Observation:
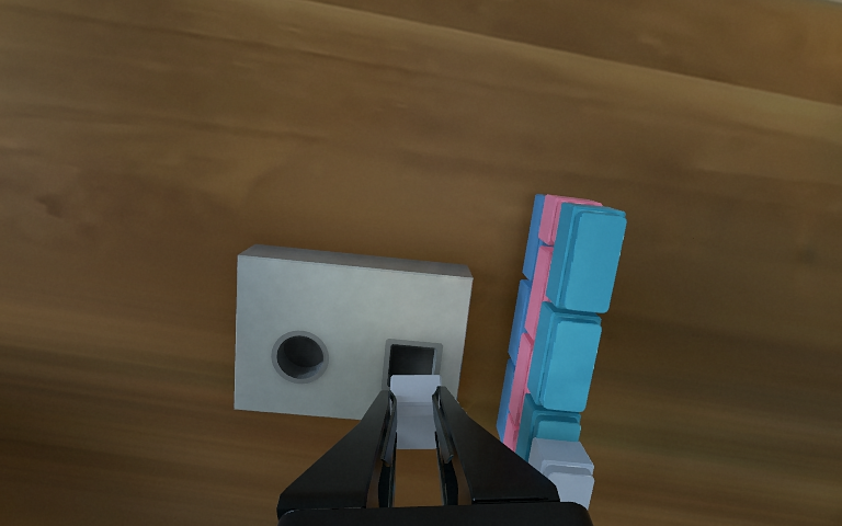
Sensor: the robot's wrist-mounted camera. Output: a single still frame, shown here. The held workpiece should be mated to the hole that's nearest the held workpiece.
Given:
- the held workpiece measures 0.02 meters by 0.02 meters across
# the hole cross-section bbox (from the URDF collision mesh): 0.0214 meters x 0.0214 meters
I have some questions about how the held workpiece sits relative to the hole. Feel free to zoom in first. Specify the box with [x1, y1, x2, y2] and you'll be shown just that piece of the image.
[330, 310, 480, 460]
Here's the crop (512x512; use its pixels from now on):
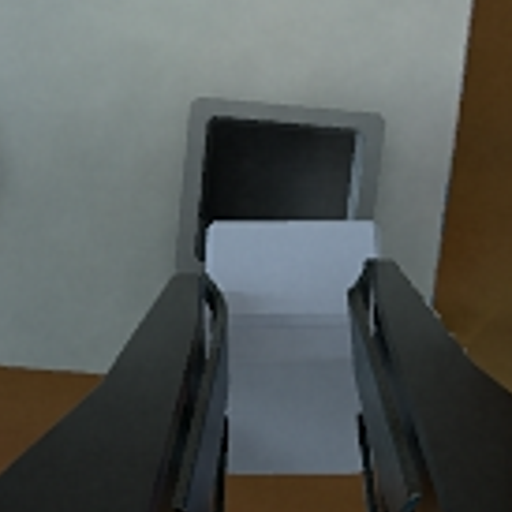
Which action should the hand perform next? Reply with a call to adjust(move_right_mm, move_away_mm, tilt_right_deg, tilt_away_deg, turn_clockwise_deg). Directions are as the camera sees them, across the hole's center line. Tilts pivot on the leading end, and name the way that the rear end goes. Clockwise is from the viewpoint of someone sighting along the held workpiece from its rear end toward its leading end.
adjust(-1.6, 1.7, 0, -15, 6)
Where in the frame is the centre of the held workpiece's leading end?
(292, 285)
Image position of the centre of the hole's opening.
(279, 195)
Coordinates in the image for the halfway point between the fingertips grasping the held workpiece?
(293, 328)
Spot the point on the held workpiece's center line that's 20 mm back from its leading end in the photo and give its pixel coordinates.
(296, 414)
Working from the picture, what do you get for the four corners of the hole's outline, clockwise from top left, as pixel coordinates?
(207, 115), (366, 129), (348, 274), (193, 260)
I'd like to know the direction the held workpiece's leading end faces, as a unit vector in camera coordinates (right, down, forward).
[-0.03, -0.46, 0.89]
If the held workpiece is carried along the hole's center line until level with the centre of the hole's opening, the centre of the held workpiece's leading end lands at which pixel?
(290, 184)
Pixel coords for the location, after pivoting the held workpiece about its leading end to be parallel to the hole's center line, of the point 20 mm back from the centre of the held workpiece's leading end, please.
(294, 375)
